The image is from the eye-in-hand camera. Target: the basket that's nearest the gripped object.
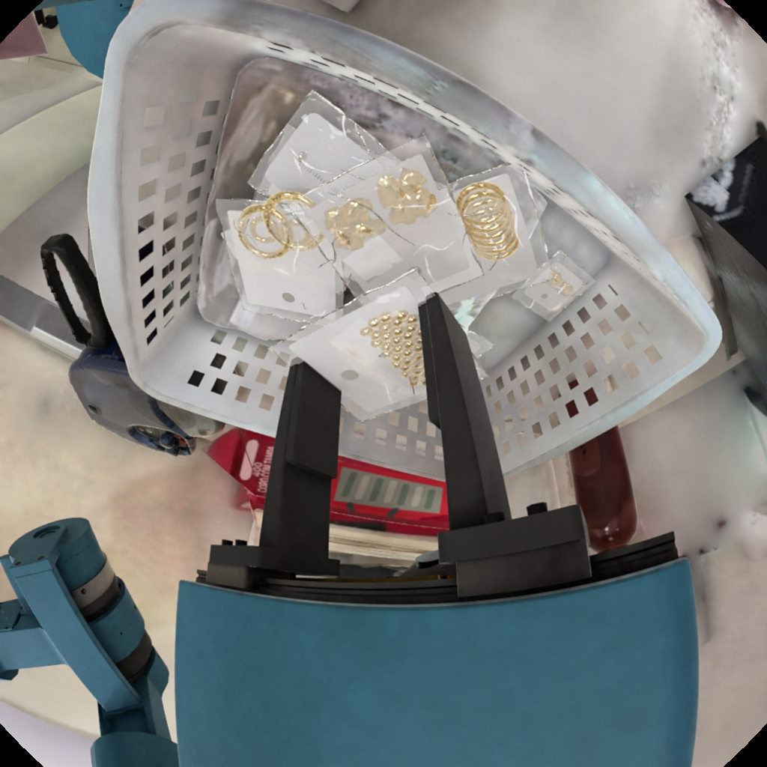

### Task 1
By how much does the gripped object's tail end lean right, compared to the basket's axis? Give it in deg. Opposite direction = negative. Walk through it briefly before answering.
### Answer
Leading end at (374, 361)
10 mm back along its center line: (373, 383)
If it were straight, that would be at (371, 383)
The difference has a component of 2.1 px right
At about 2.88 px/mm, that's 2.1 / 2.88 = 0.7 mm
Its tail end leans asin(0.7 / 10) = 4° that way, so its leading end points left
Final answer: 4
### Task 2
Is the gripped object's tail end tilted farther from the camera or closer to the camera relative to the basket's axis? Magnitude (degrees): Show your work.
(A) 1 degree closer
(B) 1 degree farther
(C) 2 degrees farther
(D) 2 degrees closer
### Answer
Leading end at (374, 361)
10 mm back along its center line: (373, 383)
If it were straight, that would be at (371, 383)
The difference has a component of 0.5 px closer to the camera
At about 1.68 px/mm, that's 0.5 / 1.68 = 0.3 mm
Its tail end leans asin(0.3 / 10) = 2° that way, so its leading end points farther from the camera
Final answer: D
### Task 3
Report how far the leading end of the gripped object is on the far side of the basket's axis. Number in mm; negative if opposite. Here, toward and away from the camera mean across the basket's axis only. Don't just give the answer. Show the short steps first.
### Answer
Leading end at (374, 361), basket at (394, 366)
Gap along the axis ≈ 5.3 mm
Pushed straight in, it lands at (375, 350)
Its miss has a component of 13.8 px closer to the camera
Scale that way ≈ 1.67 px/mm
Offset = 13.8 / 1.67 = 8.3 mm
Final answer: -8.3
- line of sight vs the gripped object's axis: 49 degrees
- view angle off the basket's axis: 51 degrees
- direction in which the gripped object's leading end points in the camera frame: [0.00, -0.79, 0.61]
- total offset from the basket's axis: 11.4 mm
